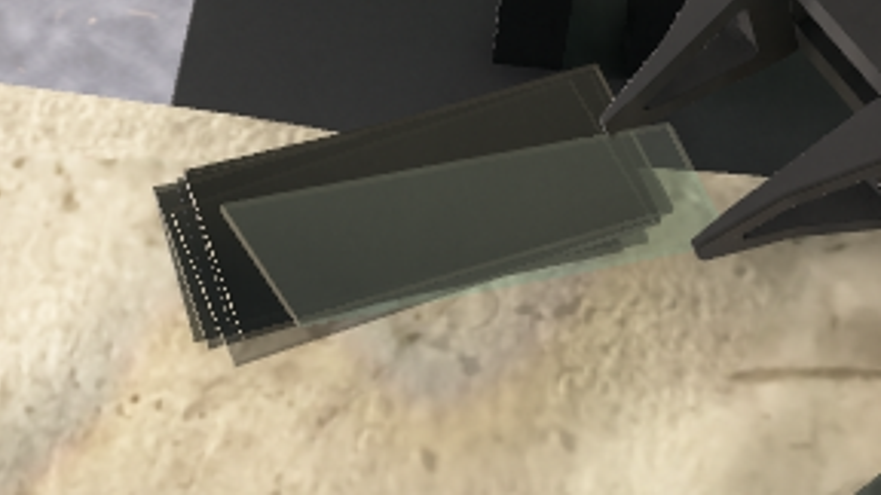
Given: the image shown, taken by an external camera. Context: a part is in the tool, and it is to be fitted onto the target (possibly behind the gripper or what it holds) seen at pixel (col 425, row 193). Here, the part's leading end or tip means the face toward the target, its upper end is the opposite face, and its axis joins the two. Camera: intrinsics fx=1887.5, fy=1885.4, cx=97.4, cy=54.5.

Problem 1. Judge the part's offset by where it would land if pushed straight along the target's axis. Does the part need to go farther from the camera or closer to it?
Farther from the camera, by 20 mm.
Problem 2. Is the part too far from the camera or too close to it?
Too close to the camera, by 20 mm.
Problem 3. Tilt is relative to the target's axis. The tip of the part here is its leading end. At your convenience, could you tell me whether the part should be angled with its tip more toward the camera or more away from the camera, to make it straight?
Away
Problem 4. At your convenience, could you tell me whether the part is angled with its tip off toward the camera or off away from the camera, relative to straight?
Toward
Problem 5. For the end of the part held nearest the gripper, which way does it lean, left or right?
right
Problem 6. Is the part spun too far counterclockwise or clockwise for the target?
Clockwise
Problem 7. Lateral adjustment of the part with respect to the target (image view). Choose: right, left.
Left
